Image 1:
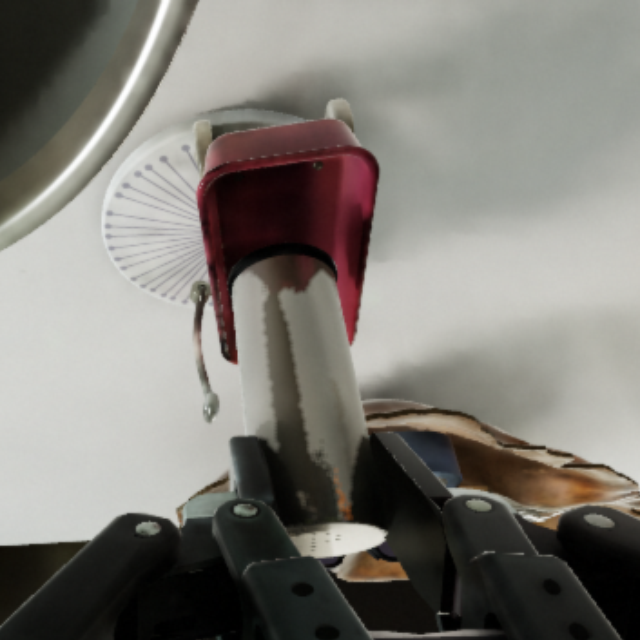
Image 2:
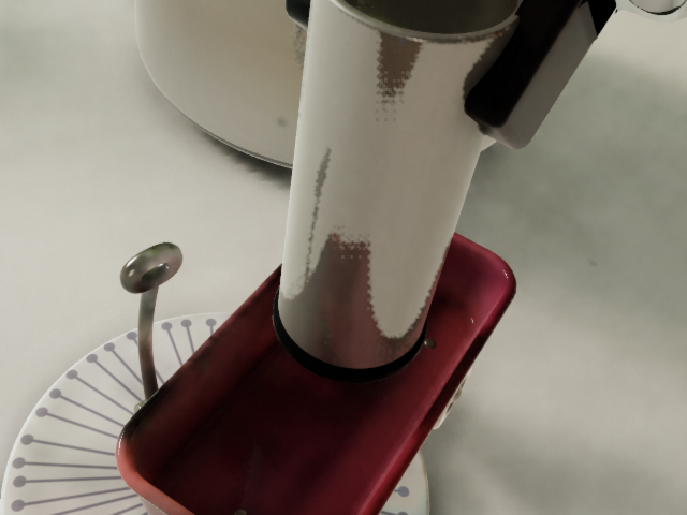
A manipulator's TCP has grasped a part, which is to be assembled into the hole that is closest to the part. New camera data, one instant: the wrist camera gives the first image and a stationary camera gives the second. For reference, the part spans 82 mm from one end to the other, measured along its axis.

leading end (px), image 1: (281, 277)
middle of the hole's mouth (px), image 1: (287, 279)
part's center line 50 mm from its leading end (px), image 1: (303, 422)
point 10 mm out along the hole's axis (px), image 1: (292, 304)
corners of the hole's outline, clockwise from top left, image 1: (201, 176), (375, 152), (348, 352), (229, 364)
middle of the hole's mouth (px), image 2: (343, 350)
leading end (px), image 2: (349, 319)
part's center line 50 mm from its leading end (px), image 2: (386, 145)
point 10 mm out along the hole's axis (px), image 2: (350, 322)
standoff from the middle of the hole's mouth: 3.3 mm
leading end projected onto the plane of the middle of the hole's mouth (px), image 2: (346, 329)
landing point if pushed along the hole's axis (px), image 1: (280, 269)

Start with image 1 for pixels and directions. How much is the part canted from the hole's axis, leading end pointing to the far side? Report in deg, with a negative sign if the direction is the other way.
-1

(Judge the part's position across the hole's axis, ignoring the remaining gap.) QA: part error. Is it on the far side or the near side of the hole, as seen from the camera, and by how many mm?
Near side, 5.8 mm

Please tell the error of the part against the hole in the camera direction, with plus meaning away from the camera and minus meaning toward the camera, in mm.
-5.8 mm

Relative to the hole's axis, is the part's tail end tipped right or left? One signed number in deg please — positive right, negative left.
-1
